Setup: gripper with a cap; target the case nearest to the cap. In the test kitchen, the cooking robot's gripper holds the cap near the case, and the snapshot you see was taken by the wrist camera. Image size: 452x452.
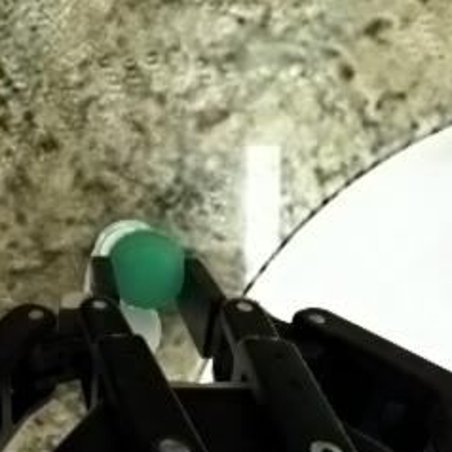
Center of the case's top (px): [129, 256]
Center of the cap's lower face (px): [143, 267]
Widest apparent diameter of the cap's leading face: 80 px
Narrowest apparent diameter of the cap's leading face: 76 px
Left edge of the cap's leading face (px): [104, 267]
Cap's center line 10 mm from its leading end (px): [147, 274]

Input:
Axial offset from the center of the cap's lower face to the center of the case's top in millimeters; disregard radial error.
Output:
Hard to tell from nearly end-on: about 0 to 16 mm. A side view would settle it.
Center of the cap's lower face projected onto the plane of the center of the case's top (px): [143, 265]

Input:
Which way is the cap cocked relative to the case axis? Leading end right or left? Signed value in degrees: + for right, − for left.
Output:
-3.7

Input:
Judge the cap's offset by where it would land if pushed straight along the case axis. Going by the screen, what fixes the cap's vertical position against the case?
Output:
Bring it higher

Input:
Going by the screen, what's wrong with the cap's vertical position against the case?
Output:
It's low
